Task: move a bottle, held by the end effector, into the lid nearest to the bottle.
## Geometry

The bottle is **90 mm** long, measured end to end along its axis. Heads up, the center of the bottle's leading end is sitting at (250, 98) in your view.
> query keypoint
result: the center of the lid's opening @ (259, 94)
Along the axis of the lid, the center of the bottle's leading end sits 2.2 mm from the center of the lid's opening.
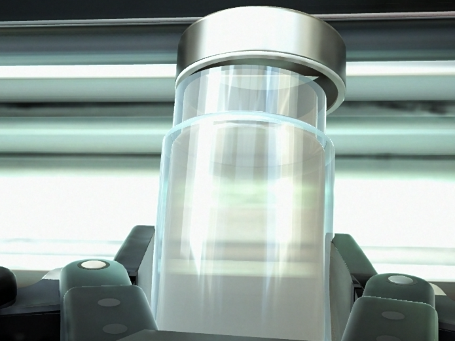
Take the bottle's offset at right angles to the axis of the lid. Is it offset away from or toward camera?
Toward
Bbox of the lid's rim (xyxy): [182, 57, 338, 125]
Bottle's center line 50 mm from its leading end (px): (241, 294)
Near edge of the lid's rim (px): (261, 57)
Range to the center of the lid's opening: 18.2 cm
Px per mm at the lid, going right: 3.8
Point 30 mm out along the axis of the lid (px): (255, 205)
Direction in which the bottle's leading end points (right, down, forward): [0.06, -0.94, 0.33]
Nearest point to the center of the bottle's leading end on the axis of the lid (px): (259, 102)
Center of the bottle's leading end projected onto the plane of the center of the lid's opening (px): (250, 91)
